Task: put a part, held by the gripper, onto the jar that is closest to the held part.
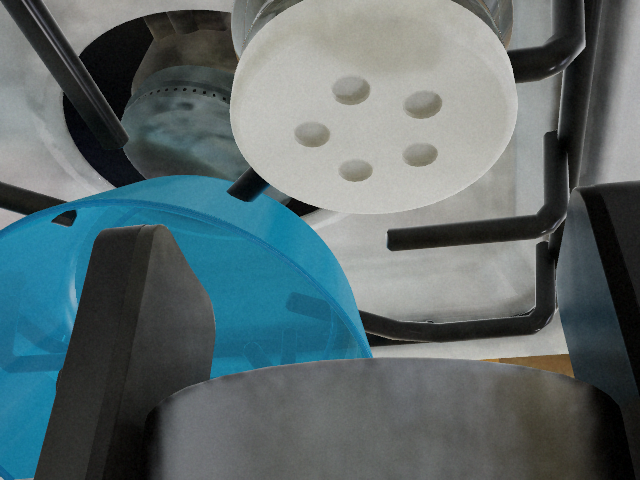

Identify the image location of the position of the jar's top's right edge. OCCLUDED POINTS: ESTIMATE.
(517, 128)

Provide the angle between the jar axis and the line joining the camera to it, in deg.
46.4°

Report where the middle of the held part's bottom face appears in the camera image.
(377, 427)

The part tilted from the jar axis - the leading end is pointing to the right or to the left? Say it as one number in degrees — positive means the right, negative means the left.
-1.1

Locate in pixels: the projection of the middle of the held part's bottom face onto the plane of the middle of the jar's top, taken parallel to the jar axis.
(370, 109)

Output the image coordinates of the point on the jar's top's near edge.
(369, 12)

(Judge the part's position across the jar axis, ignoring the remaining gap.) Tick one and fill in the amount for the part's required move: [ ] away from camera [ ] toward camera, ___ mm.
Away from camera, 4.5 mm

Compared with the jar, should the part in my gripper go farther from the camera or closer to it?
It should go farther from the camera.

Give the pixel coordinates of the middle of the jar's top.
(371, 133)

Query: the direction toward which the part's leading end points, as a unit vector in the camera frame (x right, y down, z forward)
[0.00, -0.88, 0.47]

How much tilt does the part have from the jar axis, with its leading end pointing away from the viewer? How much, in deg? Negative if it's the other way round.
-6.6

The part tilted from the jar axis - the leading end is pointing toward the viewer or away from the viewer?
toward
